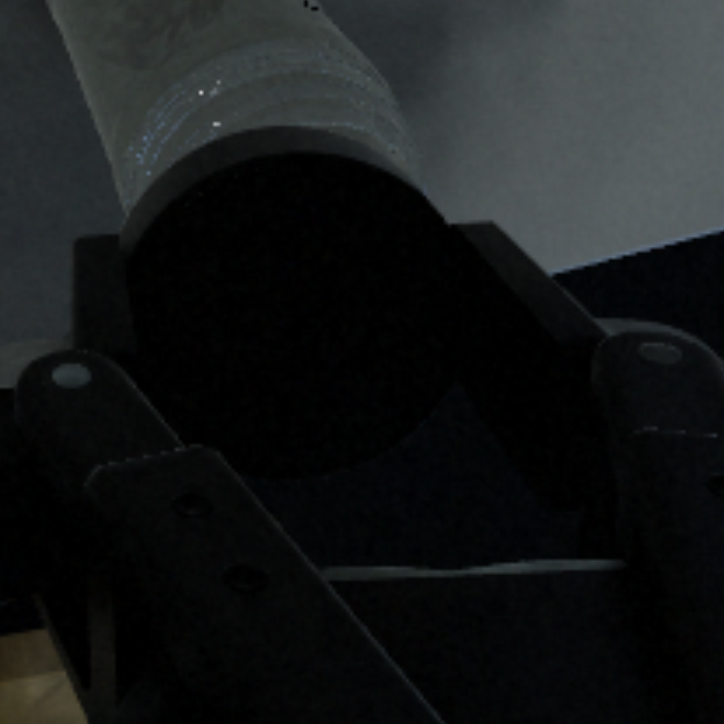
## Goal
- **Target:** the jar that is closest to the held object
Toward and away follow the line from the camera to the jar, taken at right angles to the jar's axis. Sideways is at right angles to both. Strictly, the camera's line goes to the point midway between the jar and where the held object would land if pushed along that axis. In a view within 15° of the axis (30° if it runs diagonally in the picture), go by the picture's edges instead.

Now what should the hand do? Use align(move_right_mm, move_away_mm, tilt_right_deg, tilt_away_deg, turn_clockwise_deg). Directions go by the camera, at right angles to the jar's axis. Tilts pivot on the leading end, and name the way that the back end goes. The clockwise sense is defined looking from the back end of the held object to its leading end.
align(7.1, 0.2, 1, 19, 0)
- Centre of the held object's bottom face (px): (276, 285)
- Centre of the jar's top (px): (298, 227)
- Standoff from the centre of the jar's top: 9 mm
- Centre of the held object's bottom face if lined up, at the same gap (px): (319, 265)
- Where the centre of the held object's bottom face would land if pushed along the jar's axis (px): (256, 248)
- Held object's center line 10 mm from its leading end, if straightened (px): (300, 333)
